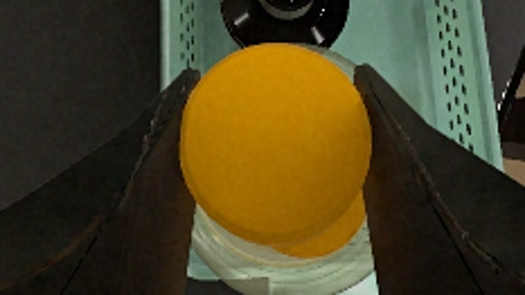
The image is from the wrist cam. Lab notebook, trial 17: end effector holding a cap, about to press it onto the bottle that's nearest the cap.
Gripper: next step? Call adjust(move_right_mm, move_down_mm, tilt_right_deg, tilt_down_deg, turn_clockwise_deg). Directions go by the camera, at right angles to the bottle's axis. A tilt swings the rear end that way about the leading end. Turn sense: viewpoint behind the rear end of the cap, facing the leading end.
adjust(8.1, 10.1, 3, 11, 0)

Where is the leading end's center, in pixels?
(276, 149)

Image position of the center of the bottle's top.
(307, 190)

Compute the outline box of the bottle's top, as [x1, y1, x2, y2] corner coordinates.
[248, 128, 367, 255]

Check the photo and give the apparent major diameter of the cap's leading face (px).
183 px

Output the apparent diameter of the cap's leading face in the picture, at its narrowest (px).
174 px

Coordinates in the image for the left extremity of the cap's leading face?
(189, 150)

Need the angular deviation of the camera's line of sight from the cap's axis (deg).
9°

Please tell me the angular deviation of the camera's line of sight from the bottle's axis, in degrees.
7°

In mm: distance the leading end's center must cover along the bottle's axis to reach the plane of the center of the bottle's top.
Unclear when looking along the axis: about 18 to 36 mm. A look from the side would help.

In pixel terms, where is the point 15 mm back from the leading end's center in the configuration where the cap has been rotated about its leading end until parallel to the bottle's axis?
(279, 153)

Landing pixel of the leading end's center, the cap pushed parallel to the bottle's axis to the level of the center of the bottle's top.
(272, 144)

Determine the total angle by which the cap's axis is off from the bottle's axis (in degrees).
12°
